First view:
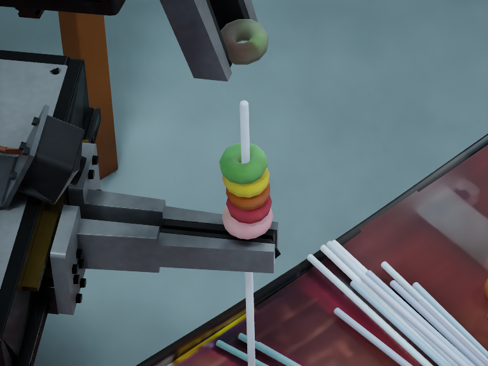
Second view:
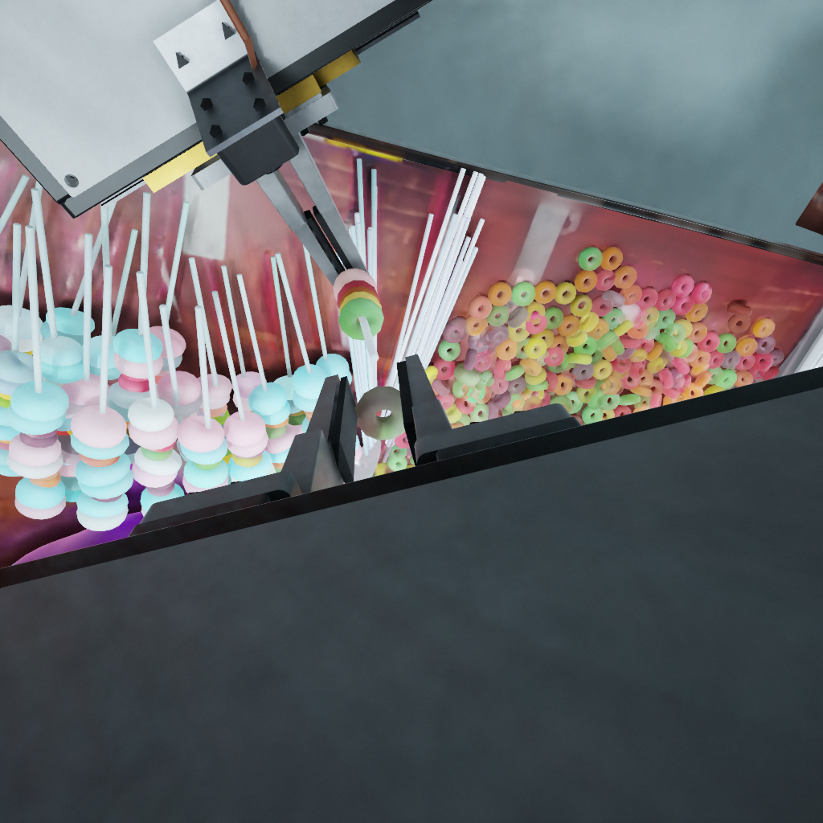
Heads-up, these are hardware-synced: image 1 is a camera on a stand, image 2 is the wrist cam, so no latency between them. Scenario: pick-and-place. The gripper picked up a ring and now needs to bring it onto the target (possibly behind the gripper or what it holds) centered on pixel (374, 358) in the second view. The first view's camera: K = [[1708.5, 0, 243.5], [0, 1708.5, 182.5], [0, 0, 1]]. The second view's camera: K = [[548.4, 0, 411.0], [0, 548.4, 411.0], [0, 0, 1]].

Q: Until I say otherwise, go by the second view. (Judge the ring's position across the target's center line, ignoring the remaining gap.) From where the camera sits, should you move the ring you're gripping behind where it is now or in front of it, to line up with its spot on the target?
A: In front
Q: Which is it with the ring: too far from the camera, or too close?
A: Too far from the camera, 1.2 mm.
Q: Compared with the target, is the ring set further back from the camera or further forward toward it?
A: Further back
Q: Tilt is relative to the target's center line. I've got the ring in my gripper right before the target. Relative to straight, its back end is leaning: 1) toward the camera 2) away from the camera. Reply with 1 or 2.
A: 1
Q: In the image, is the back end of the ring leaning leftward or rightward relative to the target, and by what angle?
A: Leftward, 6°
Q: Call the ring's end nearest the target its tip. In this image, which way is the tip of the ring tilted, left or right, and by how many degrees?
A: Right, 6 degrees
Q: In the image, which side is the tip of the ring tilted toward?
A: Right
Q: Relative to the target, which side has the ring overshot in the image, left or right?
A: Left
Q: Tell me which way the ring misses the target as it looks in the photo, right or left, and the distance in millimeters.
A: Left, 2.2 millimeters
